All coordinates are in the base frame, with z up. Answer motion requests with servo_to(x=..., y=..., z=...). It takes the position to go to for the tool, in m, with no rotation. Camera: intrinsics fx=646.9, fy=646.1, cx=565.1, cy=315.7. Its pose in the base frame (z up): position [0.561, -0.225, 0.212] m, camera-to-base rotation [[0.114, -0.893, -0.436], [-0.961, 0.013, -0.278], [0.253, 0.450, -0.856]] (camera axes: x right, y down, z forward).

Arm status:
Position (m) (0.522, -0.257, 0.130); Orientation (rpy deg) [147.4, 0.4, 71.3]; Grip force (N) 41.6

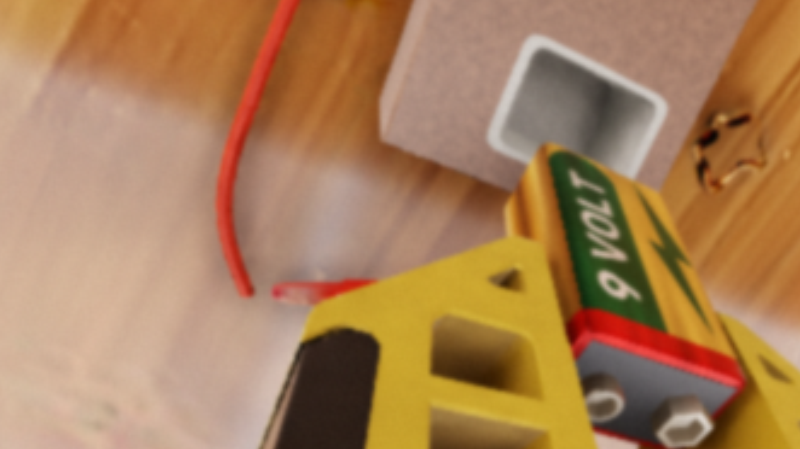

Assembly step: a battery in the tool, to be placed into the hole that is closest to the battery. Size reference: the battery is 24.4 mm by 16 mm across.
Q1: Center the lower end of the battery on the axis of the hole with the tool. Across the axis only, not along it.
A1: servo_to(x=0.531, y=-0.262, z=0.130)
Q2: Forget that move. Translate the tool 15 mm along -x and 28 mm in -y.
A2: servo_to(x=0.507, y=-0.285, z=0.130)
